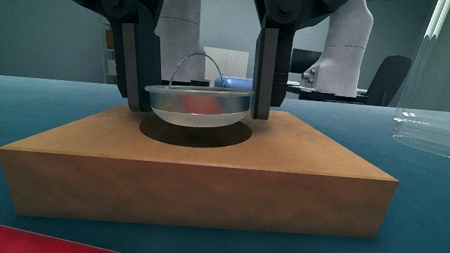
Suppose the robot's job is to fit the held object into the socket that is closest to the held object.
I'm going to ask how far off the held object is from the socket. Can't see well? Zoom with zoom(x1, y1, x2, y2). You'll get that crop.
zoom(60, 0, 260, 200)
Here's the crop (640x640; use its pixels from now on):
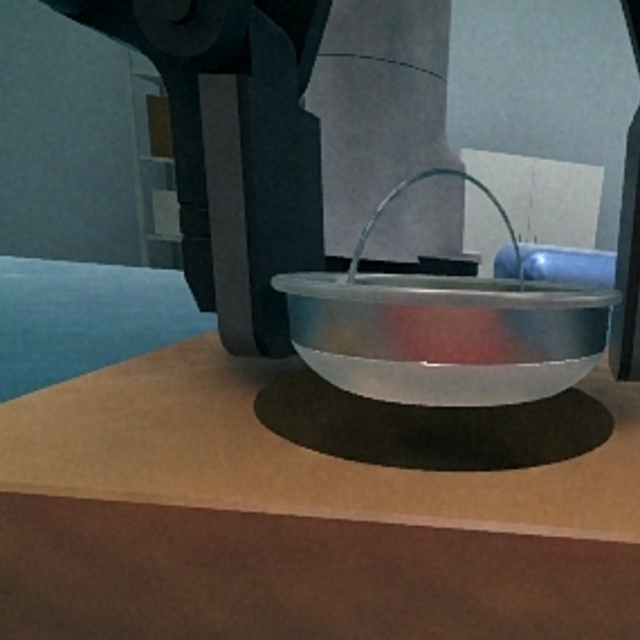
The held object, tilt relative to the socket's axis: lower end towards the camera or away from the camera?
Towards
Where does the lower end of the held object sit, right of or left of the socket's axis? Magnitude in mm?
1.3 mm right
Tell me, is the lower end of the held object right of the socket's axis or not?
Yes
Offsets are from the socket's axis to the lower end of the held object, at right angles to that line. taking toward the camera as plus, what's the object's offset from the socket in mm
-4.7 mm
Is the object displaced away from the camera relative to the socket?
Yes
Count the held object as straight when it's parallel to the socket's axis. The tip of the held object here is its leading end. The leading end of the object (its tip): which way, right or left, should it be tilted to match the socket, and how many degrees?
Left, 3°
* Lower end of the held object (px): [452, 380]
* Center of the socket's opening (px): [443, 400]
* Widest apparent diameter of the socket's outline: 361 px
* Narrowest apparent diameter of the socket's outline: 111 px
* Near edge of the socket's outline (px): [436, 471]
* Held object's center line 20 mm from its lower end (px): [455, 250]
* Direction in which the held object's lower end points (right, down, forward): [-0.05, 0.97, 0.24]
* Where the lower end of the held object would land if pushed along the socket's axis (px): [452, 392]
